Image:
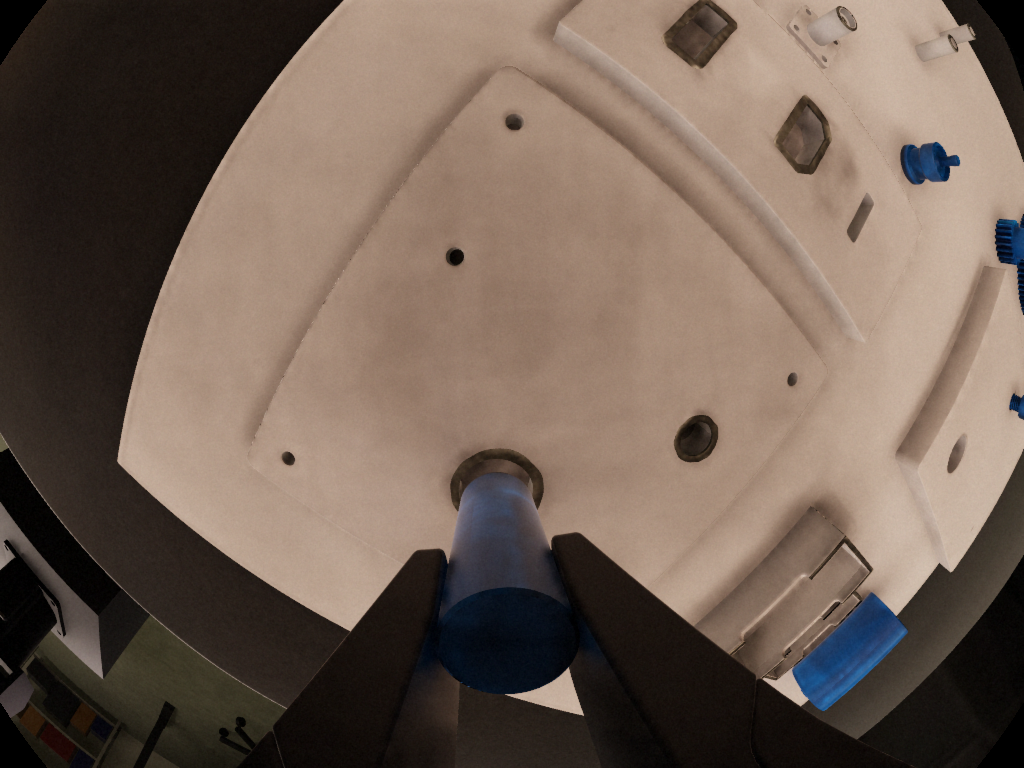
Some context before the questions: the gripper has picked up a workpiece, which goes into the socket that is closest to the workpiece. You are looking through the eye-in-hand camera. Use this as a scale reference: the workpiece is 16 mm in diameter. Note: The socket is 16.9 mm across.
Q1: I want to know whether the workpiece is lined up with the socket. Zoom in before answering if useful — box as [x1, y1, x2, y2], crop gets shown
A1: [330, 378, 720, 768]
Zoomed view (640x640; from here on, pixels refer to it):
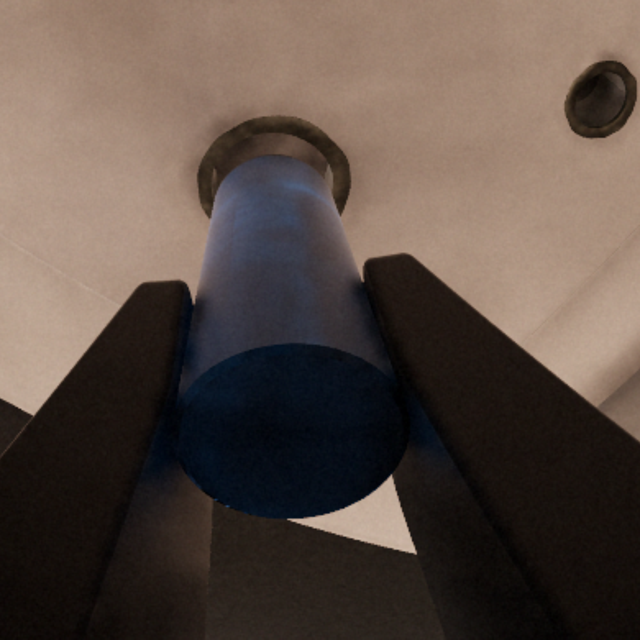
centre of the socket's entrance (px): (272, 186)
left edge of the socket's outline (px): (211, 189)
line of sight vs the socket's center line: 31°
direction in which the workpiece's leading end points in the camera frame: [-0.06, -0.04, 1.00]
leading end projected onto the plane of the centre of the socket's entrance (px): (272, 187)
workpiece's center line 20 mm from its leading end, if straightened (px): (278, 309)
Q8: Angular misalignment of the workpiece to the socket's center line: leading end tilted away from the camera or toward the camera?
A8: away
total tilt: 14°
